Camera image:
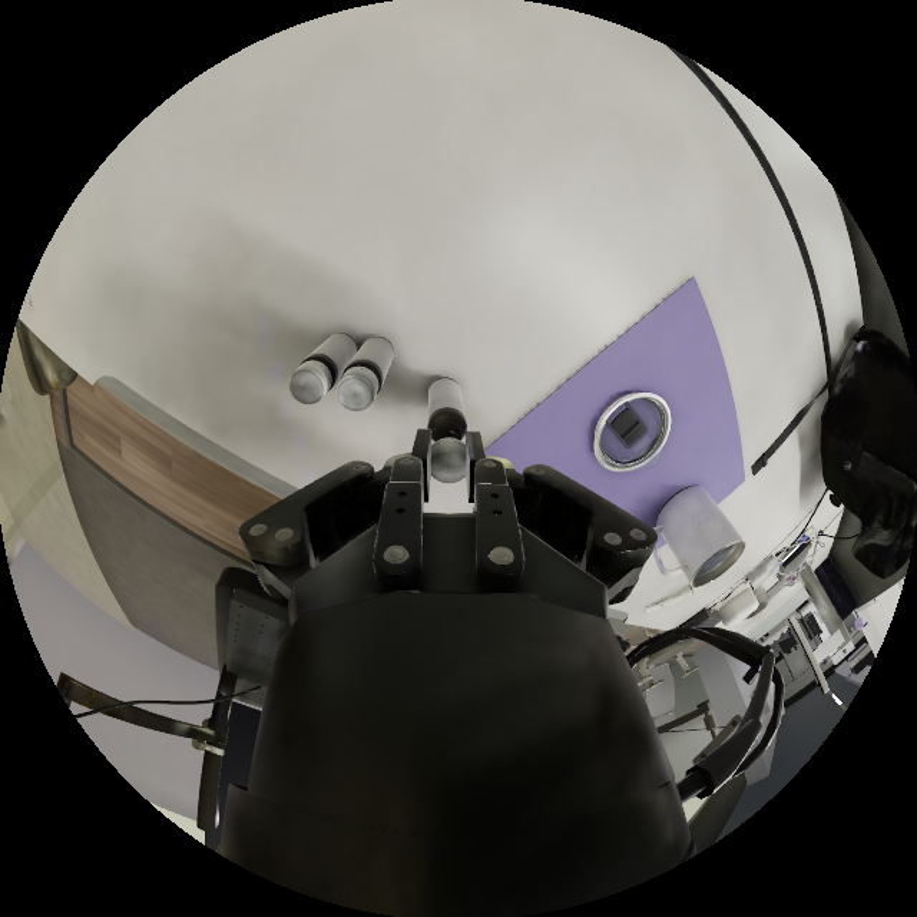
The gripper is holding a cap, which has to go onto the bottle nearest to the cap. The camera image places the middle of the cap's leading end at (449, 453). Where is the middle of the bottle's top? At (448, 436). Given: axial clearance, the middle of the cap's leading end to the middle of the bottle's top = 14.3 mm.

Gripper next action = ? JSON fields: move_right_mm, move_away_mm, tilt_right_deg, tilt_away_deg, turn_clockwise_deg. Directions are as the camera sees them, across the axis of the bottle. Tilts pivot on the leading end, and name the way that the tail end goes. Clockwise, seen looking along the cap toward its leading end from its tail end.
{"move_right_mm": 0.1, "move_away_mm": -1.9, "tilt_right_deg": 3, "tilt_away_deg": -2, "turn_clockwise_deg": 0}
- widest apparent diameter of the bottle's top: 28 px
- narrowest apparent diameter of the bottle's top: 23 px
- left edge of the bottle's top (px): (434, 437)
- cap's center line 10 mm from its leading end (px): (449, 464)
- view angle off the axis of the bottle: 31°
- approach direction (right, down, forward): [-0.07, -0.58, 0.81]
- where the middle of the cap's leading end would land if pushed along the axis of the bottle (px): (448, 439)
